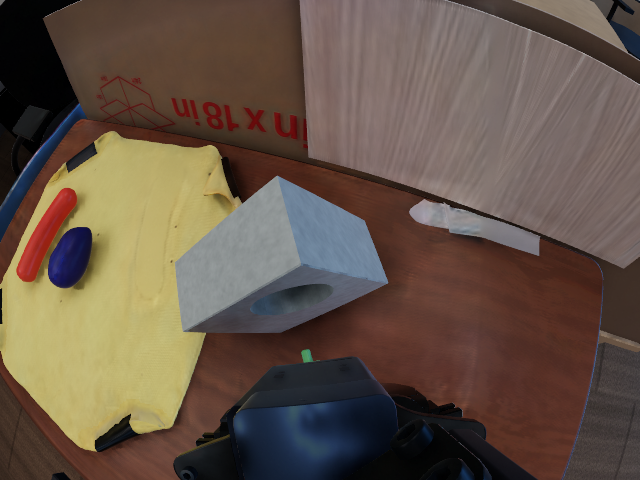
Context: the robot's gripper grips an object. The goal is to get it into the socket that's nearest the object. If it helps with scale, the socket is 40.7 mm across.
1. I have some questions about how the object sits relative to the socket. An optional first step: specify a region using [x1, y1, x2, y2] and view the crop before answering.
[220, 250, 370, 400]
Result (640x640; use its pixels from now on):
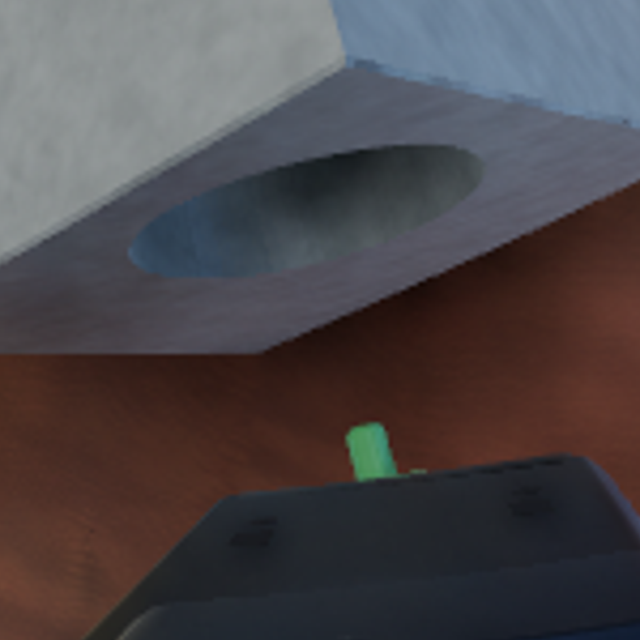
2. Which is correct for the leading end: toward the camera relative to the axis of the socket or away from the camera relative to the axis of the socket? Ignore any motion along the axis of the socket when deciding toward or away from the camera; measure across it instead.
away
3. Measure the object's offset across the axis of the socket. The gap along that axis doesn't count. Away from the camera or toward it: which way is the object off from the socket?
away
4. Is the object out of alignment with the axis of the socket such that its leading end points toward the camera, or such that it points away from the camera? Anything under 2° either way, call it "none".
away
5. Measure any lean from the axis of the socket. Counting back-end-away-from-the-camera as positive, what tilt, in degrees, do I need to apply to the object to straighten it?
6 degrees
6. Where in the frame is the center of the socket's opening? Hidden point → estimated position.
(308, 218)
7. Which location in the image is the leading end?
(363, 427)
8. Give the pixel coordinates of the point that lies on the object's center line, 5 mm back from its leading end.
(374, 468)
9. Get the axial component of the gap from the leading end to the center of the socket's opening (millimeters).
22.8 mm
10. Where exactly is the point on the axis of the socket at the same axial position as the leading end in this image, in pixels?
(362, 417)
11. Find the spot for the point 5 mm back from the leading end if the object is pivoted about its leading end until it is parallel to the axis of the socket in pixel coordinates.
(375, 469)
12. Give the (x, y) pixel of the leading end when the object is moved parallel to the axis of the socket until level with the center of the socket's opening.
(312, 238)
